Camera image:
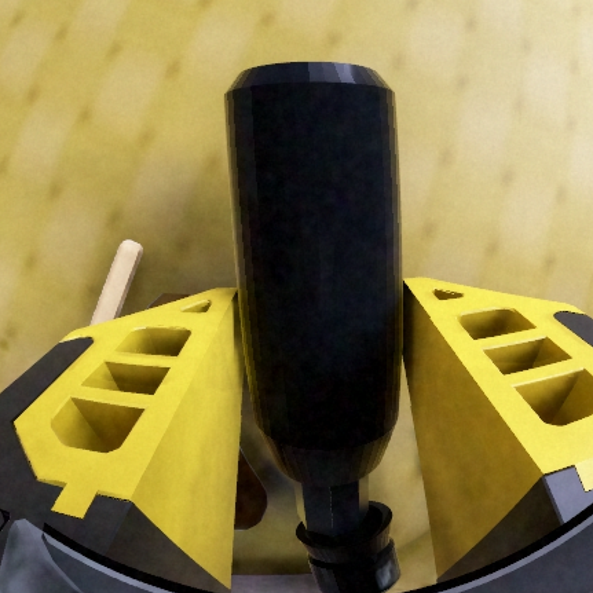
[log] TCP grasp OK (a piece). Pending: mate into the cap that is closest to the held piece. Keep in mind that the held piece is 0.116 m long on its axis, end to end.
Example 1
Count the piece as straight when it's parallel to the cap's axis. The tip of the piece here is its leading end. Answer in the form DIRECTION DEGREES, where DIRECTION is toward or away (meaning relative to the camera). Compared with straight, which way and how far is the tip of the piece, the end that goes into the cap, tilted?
away 14
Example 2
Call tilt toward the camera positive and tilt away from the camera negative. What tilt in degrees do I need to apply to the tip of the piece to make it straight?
+14°
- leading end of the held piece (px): (332, 512)
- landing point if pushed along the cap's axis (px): (335, 522)
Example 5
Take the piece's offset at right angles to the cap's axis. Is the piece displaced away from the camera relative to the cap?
Yes
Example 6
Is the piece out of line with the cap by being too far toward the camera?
No
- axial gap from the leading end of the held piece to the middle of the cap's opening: 3.8 mm
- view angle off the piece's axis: 42 degrees
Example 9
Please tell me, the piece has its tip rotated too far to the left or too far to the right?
Too far to the left.
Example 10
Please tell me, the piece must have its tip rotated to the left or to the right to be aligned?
To the right.
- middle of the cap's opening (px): (344, 524)
